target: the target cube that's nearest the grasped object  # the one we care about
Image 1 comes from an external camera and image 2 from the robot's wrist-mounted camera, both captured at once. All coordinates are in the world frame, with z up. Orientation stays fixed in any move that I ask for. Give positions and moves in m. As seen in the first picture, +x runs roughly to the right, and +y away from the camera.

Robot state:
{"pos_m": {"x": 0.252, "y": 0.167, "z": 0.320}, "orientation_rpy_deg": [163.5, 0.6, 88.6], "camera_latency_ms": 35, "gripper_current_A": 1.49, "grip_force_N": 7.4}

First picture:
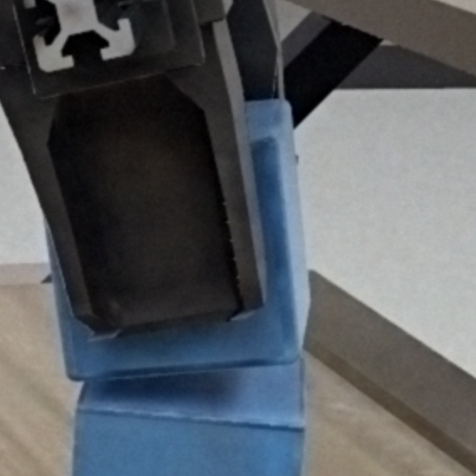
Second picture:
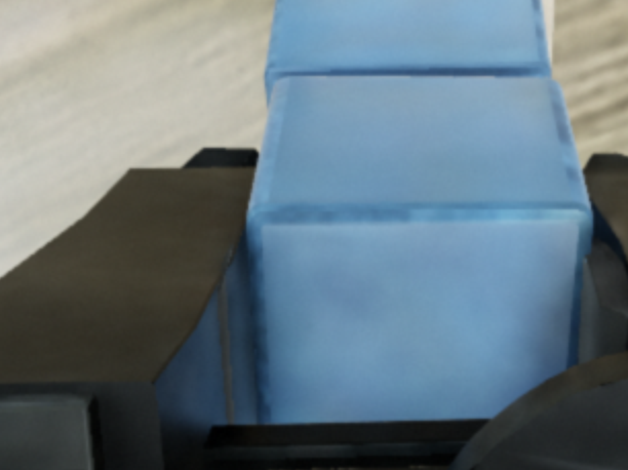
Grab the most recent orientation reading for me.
[163.5, 0.6, 88.6]

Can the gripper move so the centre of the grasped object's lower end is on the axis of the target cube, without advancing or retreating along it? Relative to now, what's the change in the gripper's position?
{"x": 0.001, "y": -0.001, "z": 0.000}
